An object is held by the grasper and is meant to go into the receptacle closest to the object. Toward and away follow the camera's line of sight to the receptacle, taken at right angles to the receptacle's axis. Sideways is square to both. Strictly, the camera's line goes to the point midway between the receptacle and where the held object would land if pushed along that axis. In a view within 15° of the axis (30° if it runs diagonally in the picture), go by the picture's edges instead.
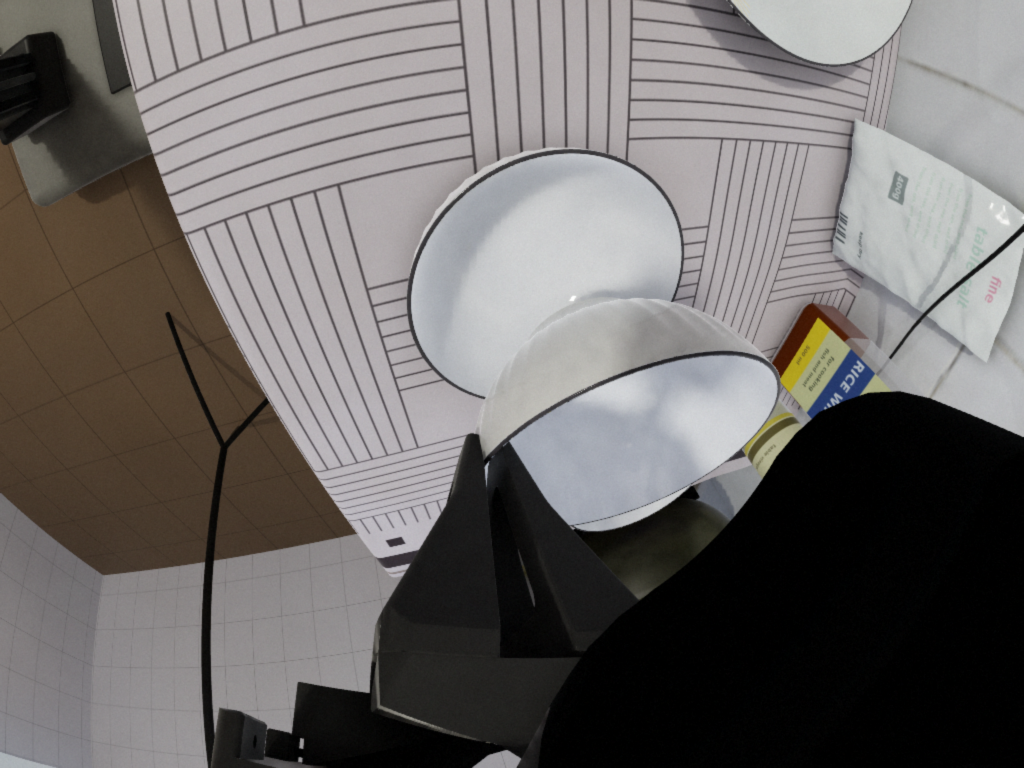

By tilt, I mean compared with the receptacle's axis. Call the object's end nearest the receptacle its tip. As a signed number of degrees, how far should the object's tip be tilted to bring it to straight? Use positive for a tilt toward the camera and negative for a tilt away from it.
-6°
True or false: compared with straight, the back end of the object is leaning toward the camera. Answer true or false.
false
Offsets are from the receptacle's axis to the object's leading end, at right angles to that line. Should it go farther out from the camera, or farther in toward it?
Farther in toward the camera, 24.2 mm.
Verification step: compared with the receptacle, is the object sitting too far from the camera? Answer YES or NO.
YES
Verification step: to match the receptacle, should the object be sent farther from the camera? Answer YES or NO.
NO
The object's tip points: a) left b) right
b
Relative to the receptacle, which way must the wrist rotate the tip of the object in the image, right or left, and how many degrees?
Left, 7 degrees
